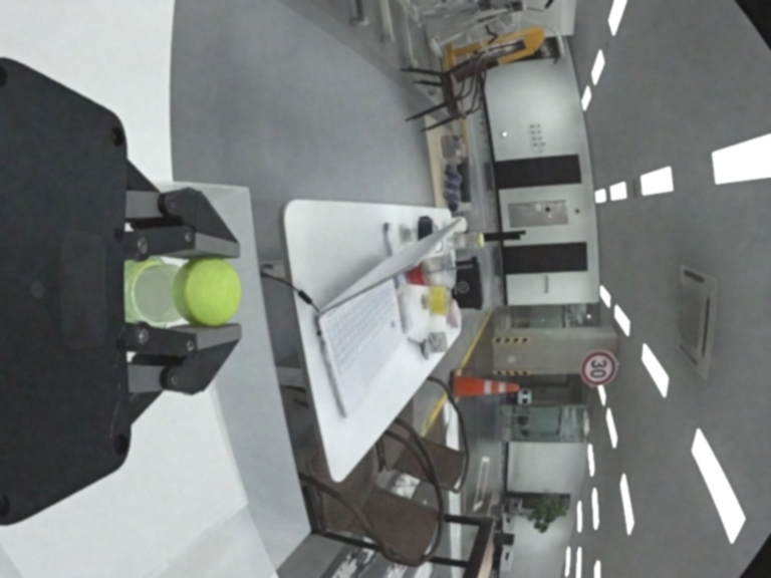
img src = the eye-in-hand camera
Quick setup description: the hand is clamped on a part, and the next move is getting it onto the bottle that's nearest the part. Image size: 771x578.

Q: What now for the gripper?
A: Swing the part's rear end 9° away from the camera, pivoting on its leading end. Shift the part 12 mm toward the camera. Then push it straight on.
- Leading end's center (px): (201, 291)
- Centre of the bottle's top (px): (170, 292)
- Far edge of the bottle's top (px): (192, 291)
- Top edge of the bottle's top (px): (168, 263)
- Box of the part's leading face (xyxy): [171, 257, 228, 325]
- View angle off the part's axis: 29°
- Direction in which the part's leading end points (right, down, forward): [-0.84, 0.02, 0.54]
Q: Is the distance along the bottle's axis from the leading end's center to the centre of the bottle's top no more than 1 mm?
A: No
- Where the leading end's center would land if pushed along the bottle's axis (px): (190, 292)
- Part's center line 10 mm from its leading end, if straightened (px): (215, 290)
